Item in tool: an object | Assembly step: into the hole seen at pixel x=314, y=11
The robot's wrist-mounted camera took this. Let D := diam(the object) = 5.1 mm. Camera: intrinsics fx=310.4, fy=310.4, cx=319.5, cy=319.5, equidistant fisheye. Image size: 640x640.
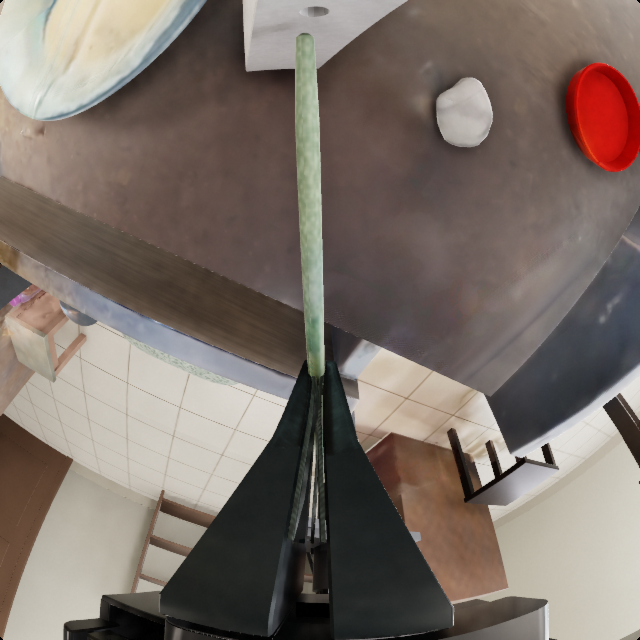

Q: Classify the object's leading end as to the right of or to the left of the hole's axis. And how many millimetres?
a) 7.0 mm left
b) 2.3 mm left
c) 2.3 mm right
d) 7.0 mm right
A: b
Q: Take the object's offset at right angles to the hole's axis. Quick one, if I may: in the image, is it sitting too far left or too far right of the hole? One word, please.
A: left
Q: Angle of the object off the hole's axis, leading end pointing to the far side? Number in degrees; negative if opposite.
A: 0.4
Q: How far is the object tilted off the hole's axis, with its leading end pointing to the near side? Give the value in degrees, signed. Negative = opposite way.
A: -0.4
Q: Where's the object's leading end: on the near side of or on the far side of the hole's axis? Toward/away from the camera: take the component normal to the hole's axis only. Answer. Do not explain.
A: far side
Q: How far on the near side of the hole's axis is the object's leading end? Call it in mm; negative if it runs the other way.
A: -5.7
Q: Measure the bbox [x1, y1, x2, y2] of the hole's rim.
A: [299, 6, 329, 16]
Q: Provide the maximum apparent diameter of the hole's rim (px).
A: 30
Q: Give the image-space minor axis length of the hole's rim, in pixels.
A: 10
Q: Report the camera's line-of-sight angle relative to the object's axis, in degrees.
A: 69.5
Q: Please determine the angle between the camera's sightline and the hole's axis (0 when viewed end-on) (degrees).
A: 65.9
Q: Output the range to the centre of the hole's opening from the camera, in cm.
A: 7.2 cm
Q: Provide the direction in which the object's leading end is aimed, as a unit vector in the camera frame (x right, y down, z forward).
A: [-0.02, -0.84, -0.53]
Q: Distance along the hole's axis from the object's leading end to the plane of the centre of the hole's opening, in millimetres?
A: 3.3 mm
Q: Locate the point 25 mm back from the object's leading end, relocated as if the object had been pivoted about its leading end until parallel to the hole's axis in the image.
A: (310, 138)
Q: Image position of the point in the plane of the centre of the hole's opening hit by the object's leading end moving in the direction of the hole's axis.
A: (304, 21)
